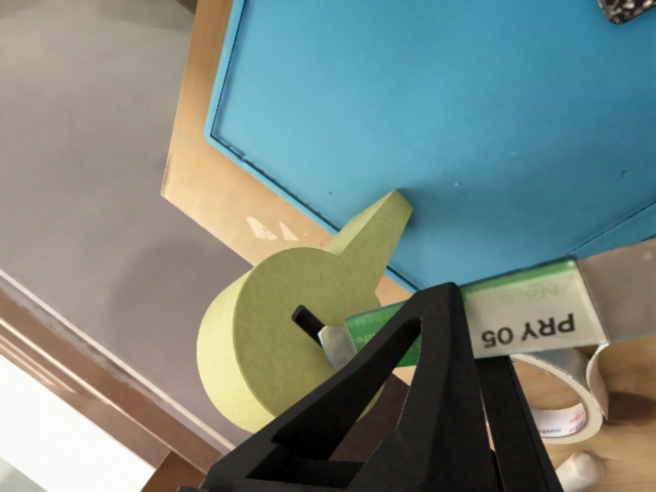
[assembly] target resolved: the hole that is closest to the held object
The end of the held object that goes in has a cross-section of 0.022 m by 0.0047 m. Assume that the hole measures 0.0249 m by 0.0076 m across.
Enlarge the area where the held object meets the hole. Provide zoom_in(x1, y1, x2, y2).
zoom_in(240, 280, 390, 430)
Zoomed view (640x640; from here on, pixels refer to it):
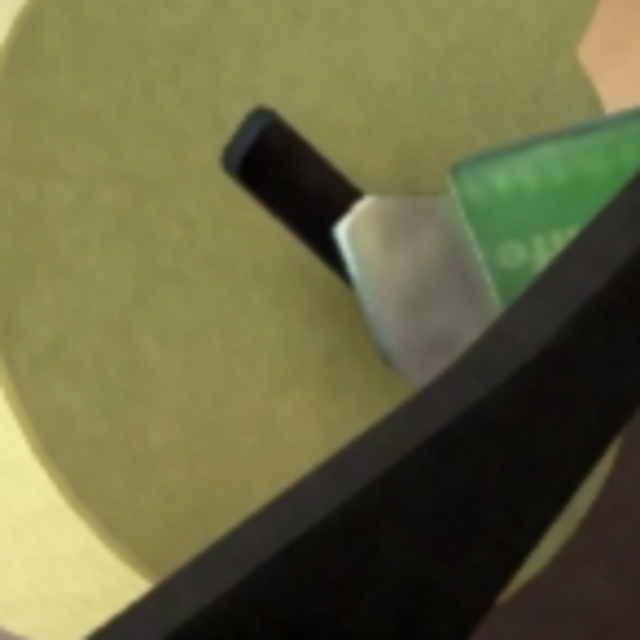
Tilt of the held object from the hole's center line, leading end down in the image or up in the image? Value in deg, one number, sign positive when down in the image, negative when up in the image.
-5
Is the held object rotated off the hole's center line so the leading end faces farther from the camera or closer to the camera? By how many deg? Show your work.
If it were straight, the held object would be seen about 34° from end-on
It's seen about 42° from end-on
Its tail end leans 42 - 34 = 8° farther from the camera, so its leading end points closer to the camera
Answer: Closer, 8 deg
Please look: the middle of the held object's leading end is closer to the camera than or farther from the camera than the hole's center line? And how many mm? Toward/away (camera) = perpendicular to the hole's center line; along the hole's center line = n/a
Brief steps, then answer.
Leading end at (358, 303), hole at (343, 227)
Gap along the axis ≈ 5.6 mm
Pushed straight in, it lands at (326, 312)
Its miss has a component of 42.5 px closer to the camera
Scale that way ≈ 8.74 px/mm
Offset = 42.5 / 8.74 = 4.9 mm
Answer: Closer, 4.9 mm
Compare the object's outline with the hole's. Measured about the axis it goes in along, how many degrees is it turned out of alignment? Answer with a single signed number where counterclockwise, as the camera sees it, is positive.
-22 degrees
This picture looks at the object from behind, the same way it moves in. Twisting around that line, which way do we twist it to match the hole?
Counterclockwise.
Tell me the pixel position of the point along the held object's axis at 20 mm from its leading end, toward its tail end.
(511, 274)
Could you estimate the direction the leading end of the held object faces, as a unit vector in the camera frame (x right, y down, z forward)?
[-0.66, 0.28, 0.70]
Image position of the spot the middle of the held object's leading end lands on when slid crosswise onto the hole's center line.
(374, 215)
